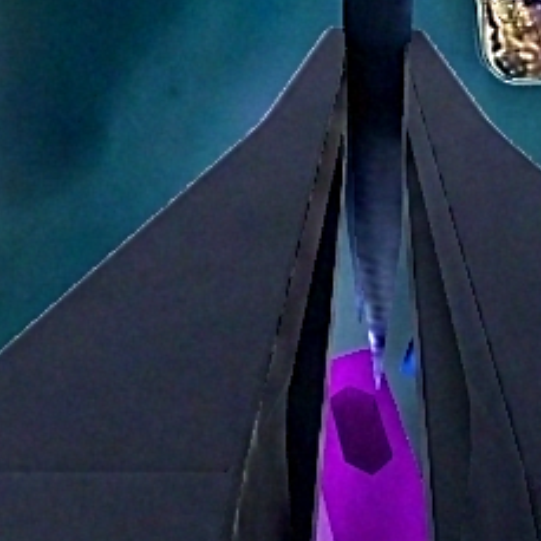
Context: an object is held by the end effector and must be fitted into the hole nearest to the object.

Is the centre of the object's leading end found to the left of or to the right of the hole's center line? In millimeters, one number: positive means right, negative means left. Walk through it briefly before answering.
Leading end at (368, 352), hole at (360, 427)
Gap along the axis ≈ 10.1 mm
Pushed straight in, it lands at (367, 387)
Its miss has a component of 5.7 px right
Scale that way ≈ 4.65 px/mm
Offset = 5.7 / 4.65 = 1.2 mm
Answer: 1.2

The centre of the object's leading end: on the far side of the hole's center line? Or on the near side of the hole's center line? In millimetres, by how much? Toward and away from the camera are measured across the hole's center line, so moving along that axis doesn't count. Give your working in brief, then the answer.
Leading end at (368, 352), hole at (360, 427)
Gap along the axis ≈ 10.1 mm
Pushed straight in, it lands at (367, 387)
Its miss has a component of 40.9 px to the far side
Scale that way ≈ 4.74 px/mm
Offset = 40.9 / 4.74 = 8.6 mm
Answer: Far side, 8.6 mm

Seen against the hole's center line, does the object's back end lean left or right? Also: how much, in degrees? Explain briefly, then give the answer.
Leading end at (368, 352)
50 mm back along its center line: (371, 218)
If it were straight, that would be at (375, 159)
The difference has a component of 2.1 px left
At about 5.31 px/mm, that's 2.1 / 5.31 = 0.4 mm
Its back end leans asin(0.4 / 50) = 0° that way
Answer: 0°

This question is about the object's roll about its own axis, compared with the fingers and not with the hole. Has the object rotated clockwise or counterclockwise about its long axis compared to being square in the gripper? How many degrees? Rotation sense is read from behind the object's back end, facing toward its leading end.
Counterclockwise, 17°

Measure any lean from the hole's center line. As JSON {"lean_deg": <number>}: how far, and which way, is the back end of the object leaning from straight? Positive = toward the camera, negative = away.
{"lean_deg": 15}

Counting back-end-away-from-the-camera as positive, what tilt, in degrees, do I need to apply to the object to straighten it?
15 degrees
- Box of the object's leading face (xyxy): [357, 318, 380, 388]
